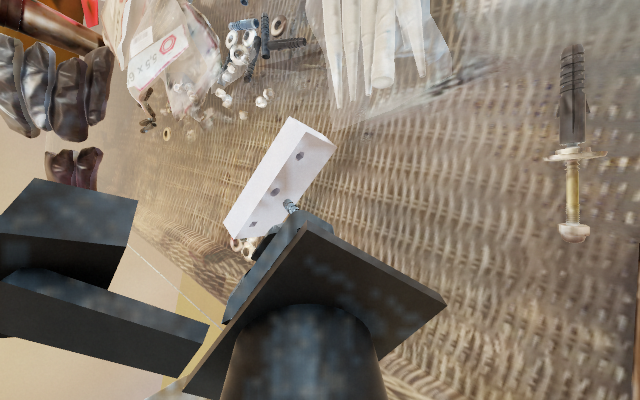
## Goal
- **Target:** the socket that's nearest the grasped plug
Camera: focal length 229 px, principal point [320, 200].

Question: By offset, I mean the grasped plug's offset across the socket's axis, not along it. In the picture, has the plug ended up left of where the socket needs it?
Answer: No
